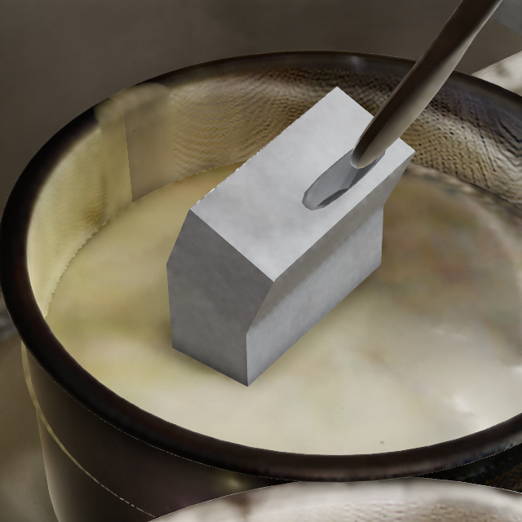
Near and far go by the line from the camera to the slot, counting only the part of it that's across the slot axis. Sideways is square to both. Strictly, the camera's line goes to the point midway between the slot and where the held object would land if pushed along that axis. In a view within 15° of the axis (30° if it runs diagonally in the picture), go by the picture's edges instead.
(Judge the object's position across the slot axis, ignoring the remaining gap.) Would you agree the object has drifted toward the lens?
Yes

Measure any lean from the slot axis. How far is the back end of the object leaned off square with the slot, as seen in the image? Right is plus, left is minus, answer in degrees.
5°
